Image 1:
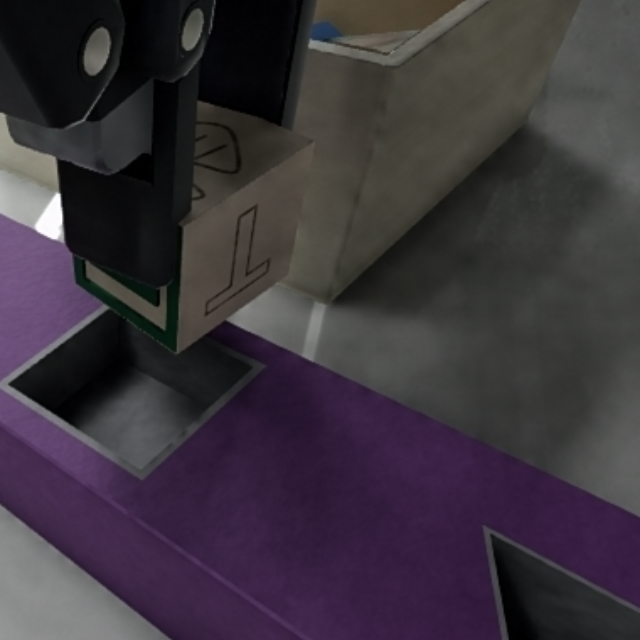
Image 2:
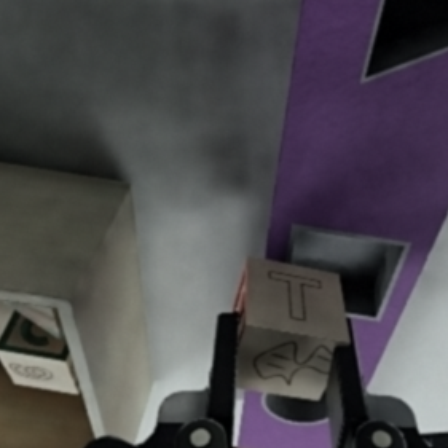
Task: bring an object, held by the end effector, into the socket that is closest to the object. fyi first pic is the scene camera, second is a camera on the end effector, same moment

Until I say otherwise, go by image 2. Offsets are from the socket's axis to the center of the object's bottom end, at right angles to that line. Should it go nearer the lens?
Yes

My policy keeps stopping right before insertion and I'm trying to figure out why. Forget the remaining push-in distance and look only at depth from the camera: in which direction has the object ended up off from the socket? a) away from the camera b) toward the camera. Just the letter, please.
a

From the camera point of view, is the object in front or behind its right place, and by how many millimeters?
Behind, 1 mm

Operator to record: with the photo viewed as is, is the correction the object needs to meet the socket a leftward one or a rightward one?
Rightward

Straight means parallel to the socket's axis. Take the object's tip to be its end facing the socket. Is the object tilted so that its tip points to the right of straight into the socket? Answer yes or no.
no

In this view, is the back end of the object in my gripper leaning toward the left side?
No

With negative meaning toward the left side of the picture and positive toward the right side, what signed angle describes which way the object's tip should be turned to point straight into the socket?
+6°

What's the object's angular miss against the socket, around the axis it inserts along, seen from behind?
8 degrees clockwise

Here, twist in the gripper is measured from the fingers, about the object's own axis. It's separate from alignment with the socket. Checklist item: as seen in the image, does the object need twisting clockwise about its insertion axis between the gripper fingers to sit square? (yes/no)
No

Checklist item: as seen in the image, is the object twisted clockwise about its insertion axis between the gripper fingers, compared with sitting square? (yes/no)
Yes

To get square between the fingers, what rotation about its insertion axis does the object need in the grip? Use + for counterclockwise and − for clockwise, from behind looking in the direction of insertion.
12°
